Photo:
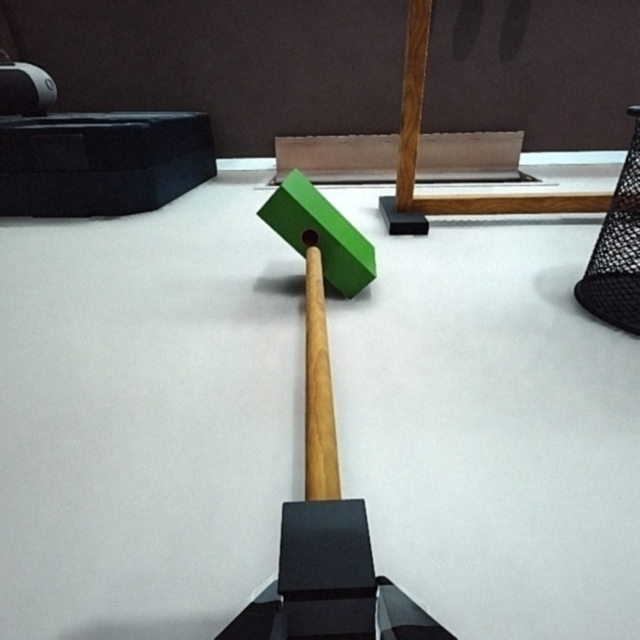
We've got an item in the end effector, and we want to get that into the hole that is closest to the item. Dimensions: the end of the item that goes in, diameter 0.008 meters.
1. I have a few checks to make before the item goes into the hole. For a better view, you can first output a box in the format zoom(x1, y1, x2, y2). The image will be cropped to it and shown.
zoom(260, 200, 360, 300)
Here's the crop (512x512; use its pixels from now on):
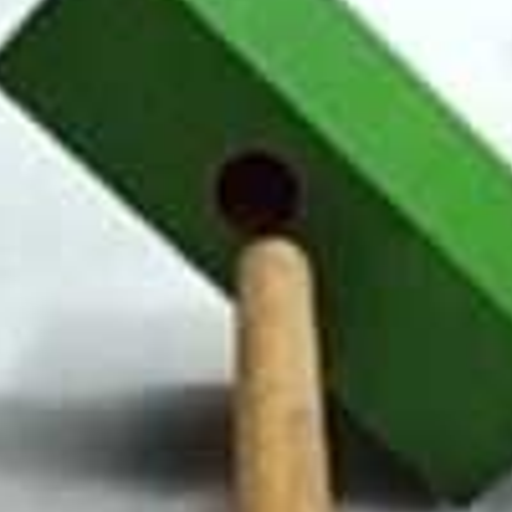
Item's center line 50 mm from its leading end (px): [280, 478]
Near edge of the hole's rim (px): [269, 152]
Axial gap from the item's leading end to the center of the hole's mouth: 7 mm
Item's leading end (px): [272, 270]
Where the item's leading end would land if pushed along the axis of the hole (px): [279, 248]
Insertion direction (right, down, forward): [0.09, -0.51, 0.86]
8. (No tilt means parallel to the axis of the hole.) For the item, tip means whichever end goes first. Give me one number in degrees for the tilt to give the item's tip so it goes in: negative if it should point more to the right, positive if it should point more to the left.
-7°
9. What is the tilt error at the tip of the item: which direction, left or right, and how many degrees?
Left, 7°
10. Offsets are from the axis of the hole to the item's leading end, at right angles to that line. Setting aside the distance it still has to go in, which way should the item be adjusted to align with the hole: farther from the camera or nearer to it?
Nearer
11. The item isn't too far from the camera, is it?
Yes, it is.
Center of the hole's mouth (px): [256, 193]
